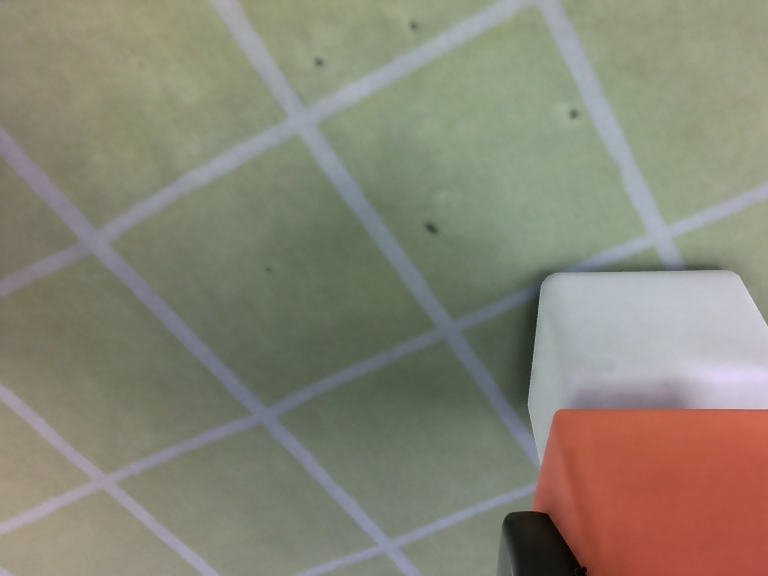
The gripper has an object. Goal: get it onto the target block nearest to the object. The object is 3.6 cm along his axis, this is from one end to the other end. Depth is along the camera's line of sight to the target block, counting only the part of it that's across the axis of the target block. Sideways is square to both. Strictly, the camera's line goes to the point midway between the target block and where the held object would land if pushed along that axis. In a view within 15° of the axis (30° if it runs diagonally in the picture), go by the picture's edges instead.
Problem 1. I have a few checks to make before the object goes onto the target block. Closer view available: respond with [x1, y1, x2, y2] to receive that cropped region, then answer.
[328, 136, 768, 576]
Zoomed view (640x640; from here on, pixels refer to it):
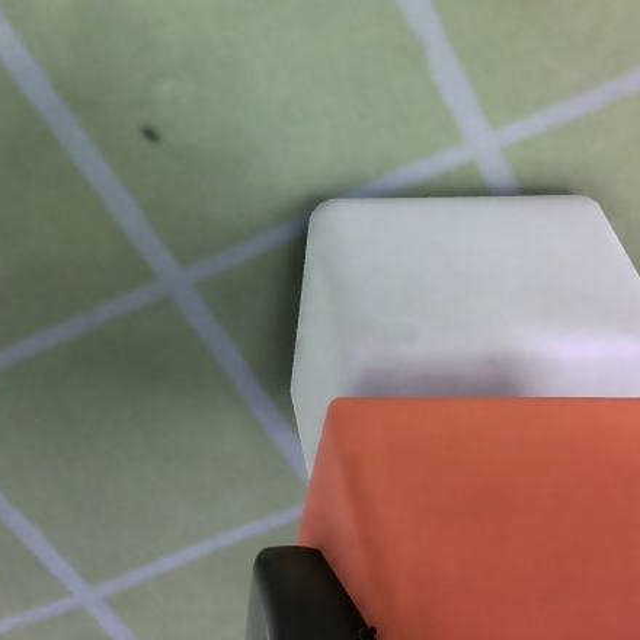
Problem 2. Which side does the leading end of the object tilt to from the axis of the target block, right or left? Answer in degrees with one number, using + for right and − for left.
+1
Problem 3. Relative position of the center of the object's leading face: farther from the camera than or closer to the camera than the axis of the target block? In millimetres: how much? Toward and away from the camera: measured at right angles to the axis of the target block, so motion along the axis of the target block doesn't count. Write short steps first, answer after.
Leading end at (480, 513), target block at (493, 460)
Gap along the axis ≈ 12.8 mm
Pushed straight on, it lands at (448, 418)
Its miss has a component of 52.5 px closer to the camera
Scale that way ≈ 6.47 px/mm
Offset = 52.5 / 6.47 = 8.1 mm
Answer: 8.1 mm closer
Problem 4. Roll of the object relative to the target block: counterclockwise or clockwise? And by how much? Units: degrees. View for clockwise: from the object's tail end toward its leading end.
2° clockwise
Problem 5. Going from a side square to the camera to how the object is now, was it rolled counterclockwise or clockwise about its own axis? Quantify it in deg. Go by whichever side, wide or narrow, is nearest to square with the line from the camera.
23° clockwise
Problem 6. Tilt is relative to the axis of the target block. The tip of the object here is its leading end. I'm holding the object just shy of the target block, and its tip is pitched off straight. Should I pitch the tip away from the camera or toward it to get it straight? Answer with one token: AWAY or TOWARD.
AWAY
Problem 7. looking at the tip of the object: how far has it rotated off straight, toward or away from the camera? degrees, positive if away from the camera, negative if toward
-4°
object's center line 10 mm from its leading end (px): (509, 605)
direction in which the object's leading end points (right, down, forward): [-0.03, -0.66, 0.75]
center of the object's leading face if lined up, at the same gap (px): (528, 555)
